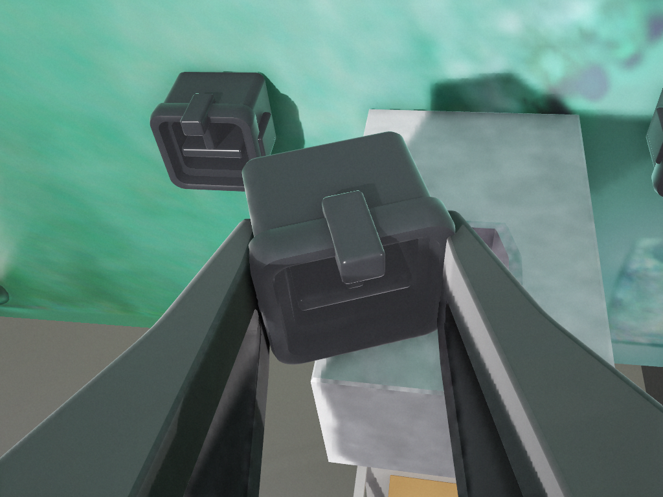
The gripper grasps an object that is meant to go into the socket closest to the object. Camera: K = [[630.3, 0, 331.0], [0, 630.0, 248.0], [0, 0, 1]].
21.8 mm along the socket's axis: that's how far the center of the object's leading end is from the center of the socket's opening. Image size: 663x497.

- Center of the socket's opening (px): (436, 263)
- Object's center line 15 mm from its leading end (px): (343, 246)
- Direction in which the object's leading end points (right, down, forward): [0.07, 0.65, 0.75]
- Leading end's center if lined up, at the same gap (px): (439, 195)
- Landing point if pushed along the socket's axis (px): (355, 363)

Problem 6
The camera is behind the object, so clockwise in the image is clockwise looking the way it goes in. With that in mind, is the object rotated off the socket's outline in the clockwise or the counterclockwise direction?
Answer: It's rotated off in the counterclockwise direction.

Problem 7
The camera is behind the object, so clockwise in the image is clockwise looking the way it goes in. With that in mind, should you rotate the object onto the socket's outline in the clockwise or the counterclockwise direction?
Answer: Rotate it in the clockwise direction.

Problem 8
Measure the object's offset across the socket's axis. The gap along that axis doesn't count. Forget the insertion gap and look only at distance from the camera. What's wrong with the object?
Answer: Too close to the camera.

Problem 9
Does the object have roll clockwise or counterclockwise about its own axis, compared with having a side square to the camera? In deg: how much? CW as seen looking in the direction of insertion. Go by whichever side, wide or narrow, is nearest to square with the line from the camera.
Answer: 9 degrees counterclockwise

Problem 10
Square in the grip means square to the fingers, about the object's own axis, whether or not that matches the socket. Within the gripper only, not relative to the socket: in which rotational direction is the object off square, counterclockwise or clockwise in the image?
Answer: Counterclockwise

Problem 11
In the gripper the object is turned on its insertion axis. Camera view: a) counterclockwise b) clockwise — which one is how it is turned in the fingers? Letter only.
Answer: a
